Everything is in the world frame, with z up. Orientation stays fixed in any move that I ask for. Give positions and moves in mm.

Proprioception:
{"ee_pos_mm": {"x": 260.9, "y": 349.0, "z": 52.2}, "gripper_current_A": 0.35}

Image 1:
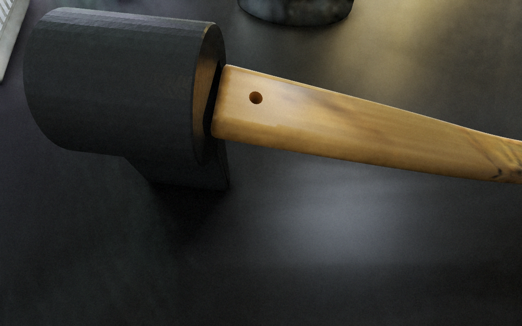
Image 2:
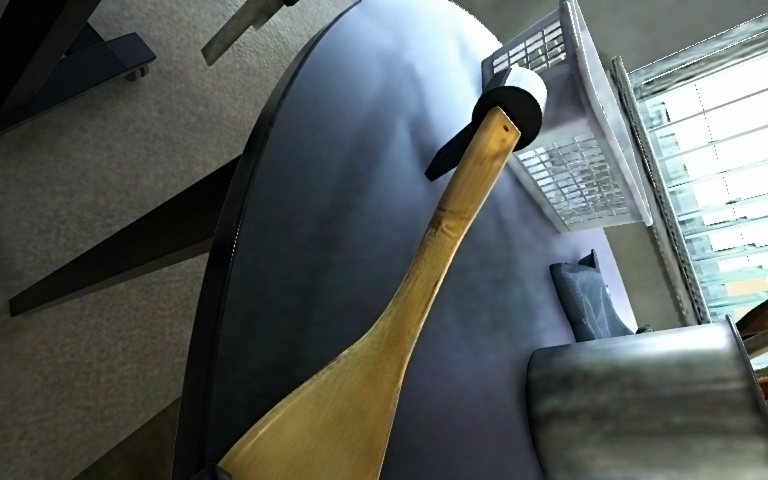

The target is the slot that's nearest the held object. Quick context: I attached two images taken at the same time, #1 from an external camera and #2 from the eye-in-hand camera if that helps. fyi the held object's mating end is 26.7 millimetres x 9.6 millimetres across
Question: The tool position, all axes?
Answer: {"x": 260.9, "y": 349.0, "z": 52.2}
